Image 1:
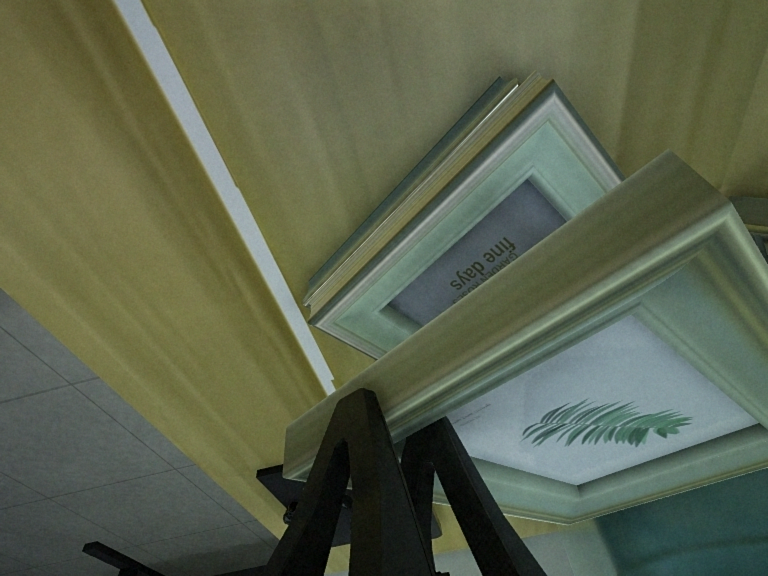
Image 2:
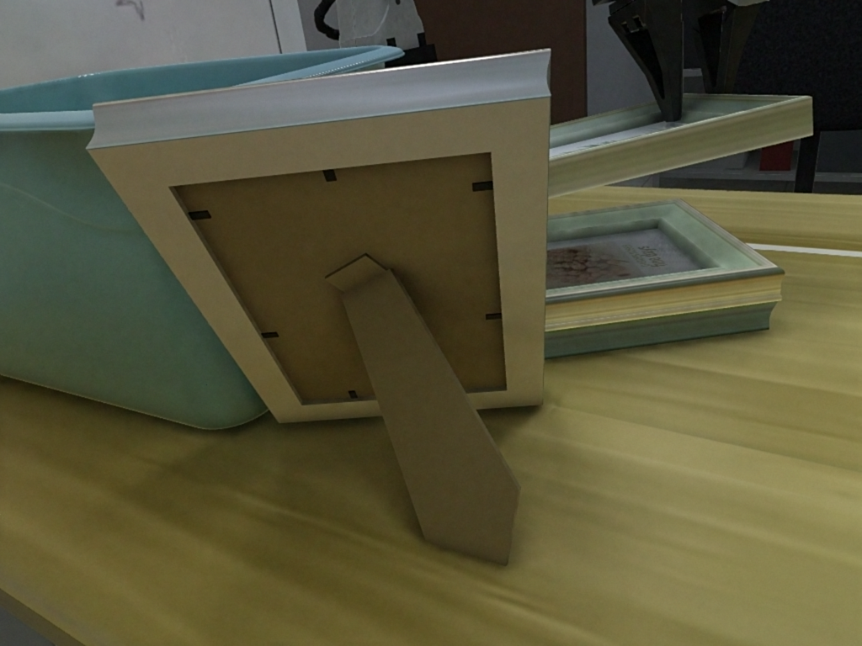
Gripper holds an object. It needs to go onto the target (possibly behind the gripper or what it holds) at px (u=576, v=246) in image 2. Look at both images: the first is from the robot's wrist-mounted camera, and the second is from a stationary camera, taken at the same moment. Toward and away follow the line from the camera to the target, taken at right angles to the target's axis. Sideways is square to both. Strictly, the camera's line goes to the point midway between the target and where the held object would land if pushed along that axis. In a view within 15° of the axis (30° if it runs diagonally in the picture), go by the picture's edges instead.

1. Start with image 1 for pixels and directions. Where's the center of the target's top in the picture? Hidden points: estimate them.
[540, 328]
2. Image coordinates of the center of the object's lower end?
[581, 409]
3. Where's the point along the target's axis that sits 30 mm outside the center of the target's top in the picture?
[565, 374]
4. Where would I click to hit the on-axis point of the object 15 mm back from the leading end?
[597, 445]
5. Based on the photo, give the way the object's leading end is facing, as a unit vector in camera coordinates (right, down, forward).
[-0.09, -0.73, 0.68]
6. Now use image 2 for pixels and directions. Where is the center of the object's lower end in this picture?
[584, 164]
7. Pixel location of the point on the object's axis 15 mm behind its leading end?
[581, 139]
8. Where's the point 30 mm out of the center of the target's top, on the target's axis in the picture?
[575, 200]
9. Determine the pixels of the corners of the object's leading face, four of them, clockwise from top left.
[422, 185], [687, 121], [813, 135], [440, 225]
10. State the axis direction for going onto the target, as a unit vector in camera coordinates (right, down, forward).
[0.12, 0.89, 0.45]
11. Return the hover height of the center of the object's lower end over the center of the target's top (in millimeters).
51.7 mm
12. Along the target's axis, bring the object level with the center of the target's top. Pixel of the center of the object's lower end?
[585, 244]
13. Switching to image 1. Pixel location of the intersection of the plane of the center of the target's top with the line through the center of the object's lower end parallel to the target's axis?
[533, 323]
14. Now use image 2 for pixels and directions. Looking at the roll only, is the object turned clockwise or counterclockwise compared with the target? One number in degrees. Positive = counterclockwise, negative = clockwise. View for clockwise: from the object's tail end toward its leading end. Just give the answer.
2
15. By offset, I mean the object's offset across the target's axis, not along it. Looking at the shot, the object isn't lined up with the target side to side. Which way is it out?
Right
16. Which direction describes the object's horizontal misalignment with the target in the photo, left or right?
Right
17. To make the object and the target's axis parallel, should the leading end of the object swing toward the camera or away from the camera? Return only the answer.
Away
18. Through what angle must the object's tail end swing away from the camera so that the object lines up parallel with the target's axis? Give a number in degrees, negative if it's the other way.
-5
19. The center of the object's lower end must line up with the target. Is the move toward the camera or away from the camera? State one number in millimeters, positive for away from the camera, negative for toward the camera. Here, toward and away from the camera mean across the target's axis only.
-1.5
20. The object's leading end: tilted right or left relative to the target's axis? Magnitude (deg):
Right, 7°
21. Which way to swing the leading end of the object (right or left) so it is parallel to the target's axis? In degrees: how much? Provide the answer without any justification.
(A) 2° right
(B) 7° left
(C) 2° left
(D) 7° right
B
